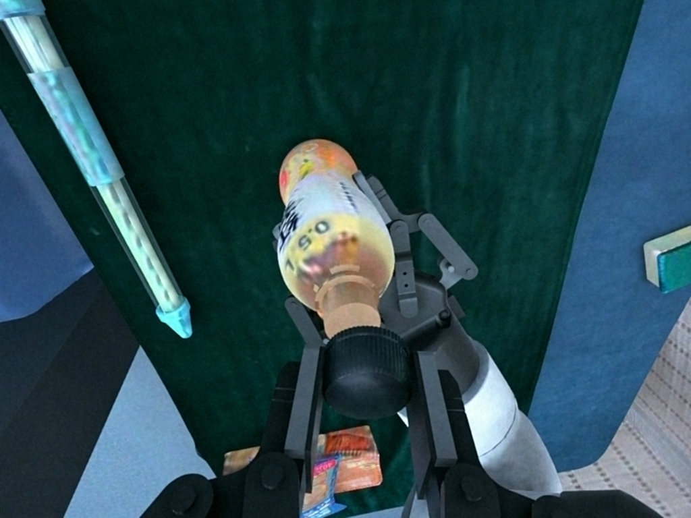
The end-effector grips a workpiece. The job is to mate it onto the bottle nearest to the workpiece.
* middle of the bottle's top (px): [352, 325]
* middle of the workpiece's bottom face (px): [366, 354]
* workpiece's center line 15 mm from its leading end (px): [366, 391]
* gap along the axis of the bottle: 27.6 mm
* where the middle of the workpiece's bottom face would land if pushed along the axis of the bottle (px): [353, 304]
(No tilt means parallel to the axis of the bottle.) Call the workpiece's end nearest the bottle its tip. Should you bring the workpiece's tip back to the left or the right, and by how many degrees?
The left, 11°
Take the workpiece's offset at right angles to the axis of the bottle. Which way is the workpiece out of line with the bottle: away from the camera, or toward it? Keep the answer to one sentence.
It is out of line toward the camera.
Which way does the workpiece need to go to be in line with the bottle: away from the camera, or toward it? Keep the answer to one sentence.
It needs to go away from the camera.
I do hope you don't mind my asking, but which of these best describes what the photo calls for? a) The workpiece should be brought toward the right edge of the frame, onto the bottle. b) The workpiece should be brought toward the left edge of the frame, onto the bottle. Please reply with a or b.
b
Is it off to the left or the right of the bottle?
right
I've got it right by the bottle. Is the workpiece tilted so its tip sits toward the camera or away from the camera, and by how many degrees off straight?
Tip toward the camera, 2°
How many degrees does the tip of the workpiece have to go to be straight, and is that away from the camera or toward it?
2°, away from the camera
